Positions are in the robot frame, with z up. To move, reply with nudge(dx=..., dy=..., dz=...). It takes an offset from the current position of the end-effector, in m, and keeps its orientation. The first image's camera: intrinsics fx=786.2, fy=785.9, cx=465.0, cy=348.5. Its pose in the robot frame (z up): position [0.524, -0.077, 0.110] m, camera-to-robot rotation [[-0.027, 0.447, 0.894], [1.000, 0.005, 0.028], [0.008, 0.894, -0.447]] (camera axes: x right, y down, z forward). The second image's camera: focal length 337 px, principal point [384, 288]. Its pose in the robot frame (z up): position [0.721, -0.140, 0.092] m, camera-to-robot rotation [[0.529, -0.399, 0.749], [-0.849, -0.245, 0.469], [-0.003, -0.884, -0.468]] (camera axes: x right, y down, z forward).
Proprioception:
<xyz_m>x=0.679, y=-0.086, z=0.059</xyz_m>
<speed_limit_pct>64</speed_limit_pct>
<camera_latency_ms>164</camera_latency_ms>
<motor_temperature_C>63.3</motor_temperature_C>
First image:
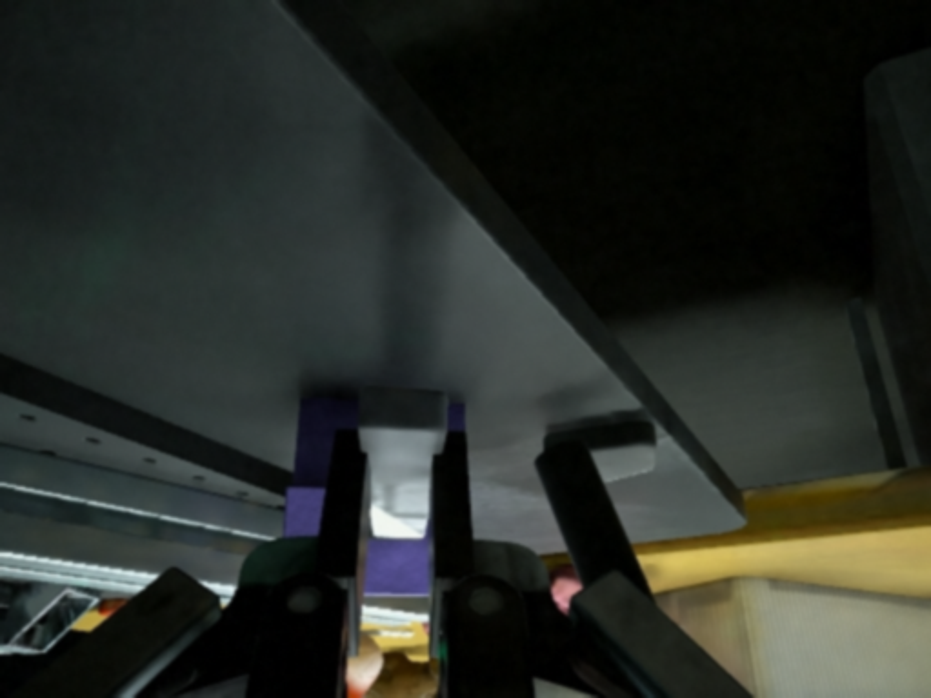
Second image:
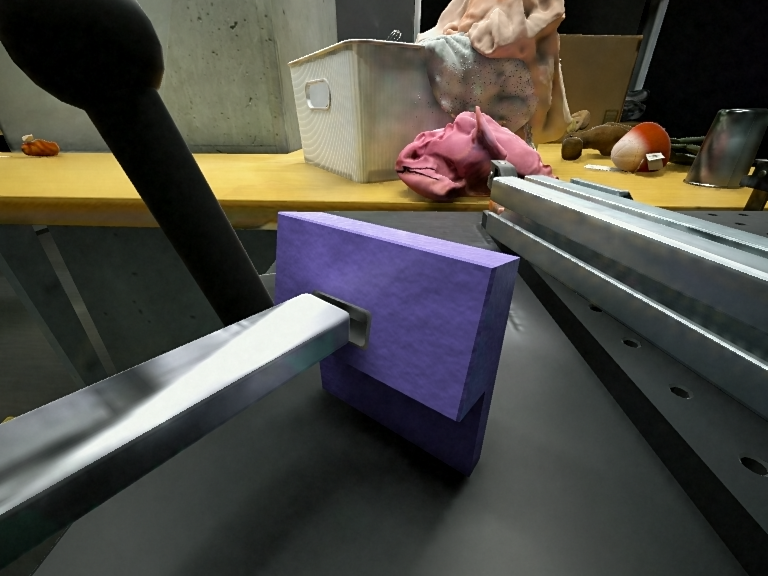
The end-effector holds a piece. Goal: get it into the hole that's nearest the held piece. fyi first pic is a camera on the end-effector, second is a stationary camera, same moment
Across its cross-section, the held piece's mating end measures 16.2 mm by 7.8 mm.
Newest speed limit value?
64%

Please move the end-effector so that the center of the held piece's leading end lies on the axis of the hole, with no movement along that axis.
nudge(dx=0.000, dy=-0.002, dz=-0.001)

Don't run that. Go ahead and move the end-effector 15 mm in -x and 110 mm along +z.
nudge(dx=-0.015, dy=0.000, dz=0.110)
